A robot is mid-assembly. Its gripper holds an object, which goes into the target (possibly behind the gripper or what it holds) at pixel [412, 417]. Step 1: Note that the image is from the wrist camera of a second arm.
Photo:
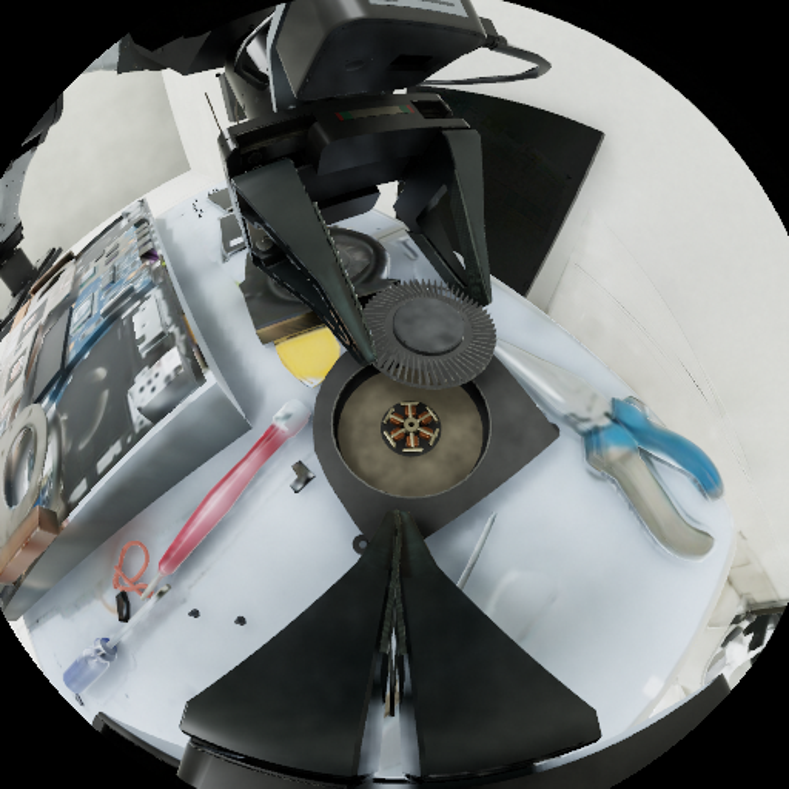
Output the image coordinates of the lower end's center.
[428, 330]
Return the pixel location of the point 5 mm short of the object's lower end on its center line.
[429, 322]
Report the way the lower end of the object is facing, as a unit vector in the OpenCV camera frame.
[-0.01, 0.49, 0.87]
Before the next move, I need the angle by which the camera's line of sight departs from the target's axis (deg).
26°
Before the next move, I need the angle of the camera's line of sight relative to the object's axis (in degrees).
42°
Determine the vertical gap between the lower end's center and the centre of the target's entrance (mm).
6 mm
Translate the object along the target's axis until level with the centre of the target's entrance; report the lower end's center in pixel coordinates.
[427, 338]
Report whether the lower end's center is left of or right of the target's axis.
right
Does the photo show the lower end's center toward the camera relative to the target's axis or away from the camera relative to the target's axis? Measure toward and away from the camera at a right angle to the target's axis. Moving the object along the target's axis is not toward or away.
away
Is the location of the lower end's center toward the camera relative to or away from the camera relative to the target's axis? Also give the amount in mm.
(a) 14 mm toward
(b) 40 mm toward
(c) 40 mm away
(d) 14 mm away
c
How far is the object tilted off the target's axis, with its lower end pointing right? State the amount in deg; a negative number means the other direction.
-1
